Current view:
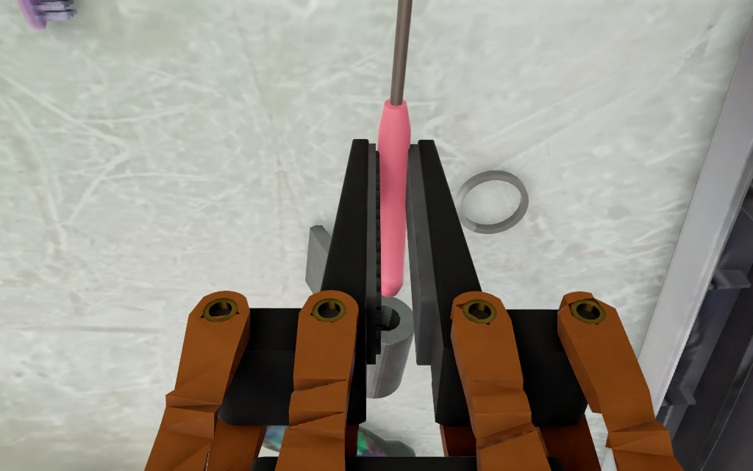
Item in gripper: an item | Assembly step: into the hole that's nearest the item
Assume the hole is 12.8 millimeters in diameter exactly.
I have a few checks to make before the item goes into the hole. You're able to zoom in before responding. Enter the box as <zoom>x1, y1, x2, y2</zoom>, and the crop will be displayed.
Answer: <zoom>300, 190, 480, 370</zoom>
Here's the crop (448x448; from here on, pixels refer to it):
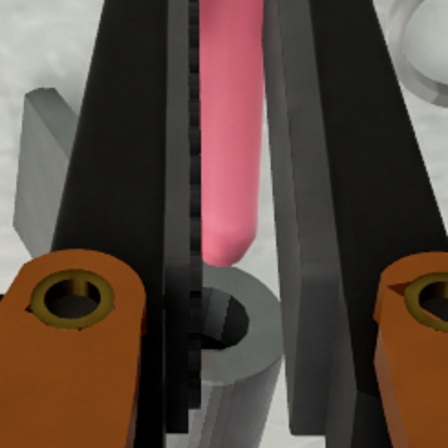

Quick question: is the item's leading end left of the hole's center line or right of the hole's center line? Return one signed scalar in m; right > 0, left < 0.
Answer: 0.000

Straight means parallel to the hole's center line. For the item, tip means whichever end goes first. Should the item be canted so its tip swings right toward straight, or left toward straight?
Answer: Left

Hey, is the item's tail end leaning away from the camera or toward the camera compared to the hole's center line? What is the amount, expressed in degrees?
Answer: Toward, 5 degrees

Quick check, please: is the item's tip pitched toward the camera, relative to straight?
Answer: No

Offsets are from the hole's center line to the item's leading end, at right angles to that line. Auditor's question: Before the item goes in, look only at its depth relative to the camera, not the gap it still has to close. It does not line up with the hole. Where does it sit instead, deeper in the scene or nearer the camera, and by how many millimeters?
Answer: Nearer the camera, 2 mm
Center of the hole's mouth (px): (206, 317)
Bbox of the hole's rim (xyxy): [164, 286, 249, 350]
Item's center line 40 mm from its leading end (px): (235, 23)
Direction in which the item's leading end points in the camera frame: [-0.03, 0.74, 0.67]

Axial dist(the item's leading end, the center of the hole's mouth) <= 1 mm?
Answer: No
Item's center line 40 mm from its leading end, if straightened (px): (271, 13)
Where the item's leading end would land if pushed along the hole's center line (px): (204, 326)
